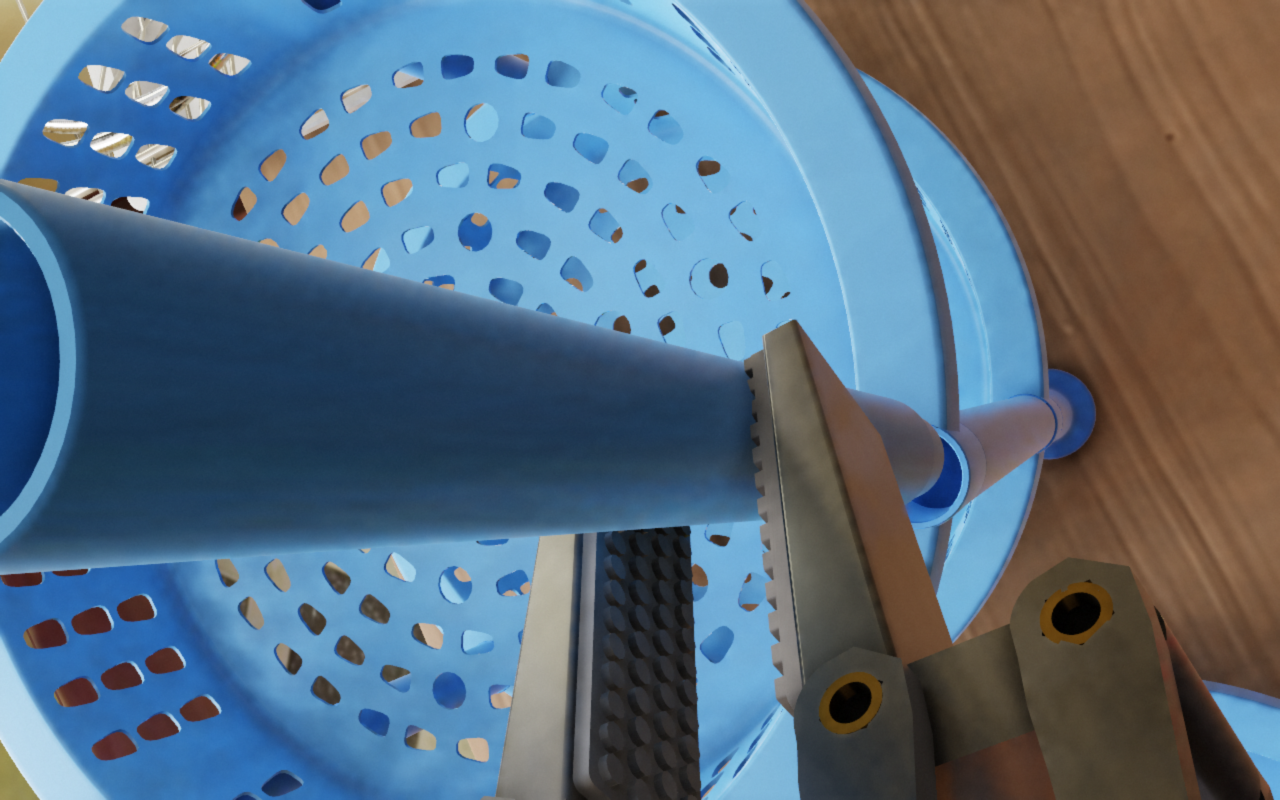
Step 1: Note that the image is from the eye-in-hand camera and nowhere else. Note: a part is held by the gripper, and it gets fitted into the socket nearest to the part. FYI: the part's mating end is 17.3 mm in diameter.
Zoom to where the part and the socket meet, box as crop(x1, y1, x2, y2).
crop(750, 320, 1030, 600)
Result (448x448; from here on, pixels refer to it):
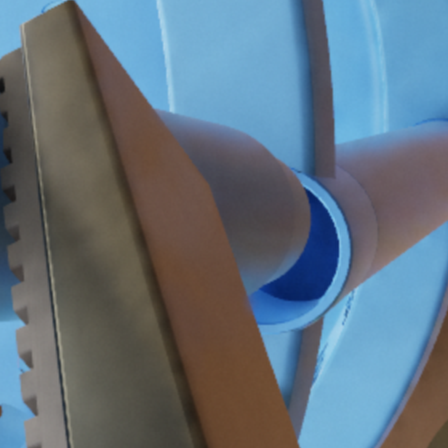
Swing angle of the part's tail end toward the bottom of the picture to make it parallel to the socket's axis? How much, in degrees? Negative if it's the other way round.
5
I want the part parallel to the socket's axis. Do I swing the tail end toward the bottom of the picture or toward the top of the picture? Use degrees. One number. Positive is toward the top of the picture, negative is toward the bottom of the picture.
-5
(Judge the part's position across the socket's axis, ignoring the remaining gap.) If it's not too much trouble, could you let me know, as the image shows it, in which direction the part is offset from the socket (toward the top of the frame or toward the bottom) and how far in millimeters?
Toward the top of the frame, 5 mm
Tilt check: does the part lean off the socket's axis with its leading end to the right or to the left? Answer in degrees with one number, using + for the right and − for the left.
3
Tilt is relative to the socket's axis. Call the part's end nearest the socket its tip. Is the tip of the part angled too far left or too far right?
Too far right
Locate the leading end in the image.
(242, 218)
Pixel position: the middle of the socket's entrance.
(263, 248)
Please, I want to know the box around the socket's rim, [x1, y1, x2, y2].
[189, 174, 339, 323]
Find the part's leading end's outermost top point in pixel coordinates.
(243, 148)
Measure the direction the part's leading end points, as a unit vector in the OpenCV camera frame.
[0.41, 0.06, 0.91]
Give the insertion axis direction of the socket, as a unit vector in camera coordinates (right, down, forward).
[0.36, -0.03, 0.93]
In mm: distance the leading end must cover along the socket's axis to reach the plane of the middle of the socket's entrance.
Can't tell exactly from nearly end-on: about 11 to 41 mm. A look from the side would help.
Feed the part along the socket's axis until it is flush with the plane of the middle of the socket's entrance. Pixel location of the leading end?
(268, 208)
